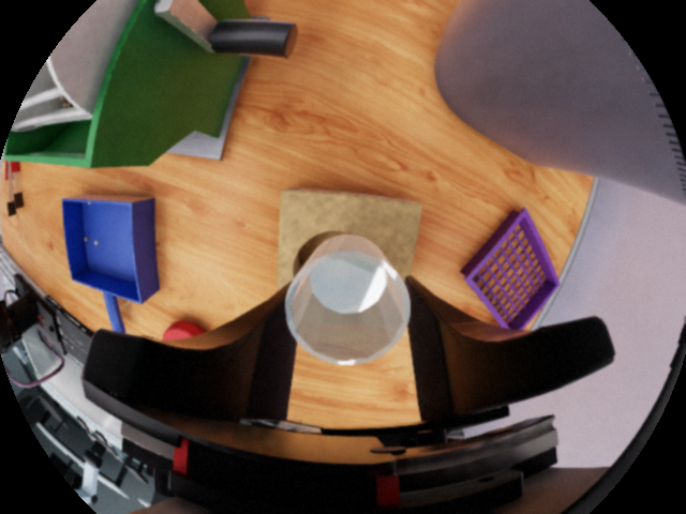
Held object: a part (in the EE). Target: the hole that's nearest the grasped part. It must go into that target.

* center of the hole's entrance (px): (335, 272)
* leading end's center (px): (347, 275)
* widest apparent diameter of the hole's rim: 85 px
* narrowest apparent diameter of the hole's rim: 79 px
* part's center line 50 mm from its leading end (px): (347, 301)
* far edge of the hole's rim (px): (342, 309)
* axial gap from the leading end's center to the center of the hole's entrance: 5.0 mm
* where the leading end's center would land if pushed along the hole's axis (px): (347, 273)
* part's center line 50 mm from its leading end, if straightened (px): (356, 310)

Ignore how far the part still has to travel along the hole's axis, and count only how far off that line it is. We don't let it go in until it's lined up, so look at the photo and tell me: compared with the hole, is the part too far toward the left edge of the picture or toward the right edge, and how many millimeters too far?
Toward the right edge, 8.3 mm

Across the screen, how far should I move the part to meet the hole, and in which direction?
8.3 mm to the left

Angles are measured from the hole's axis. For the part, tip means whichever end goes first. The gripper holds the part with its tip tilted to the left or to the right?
The tip is tilted to the right.

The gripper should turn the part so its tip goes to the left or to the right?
So the tip goes to the left.

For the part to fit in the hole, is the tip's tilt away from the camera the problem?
Yes

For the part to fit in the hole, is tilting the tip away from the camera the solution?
No

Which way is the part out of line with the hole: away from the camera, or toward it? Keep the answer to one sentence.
It is out of line away from the camera.
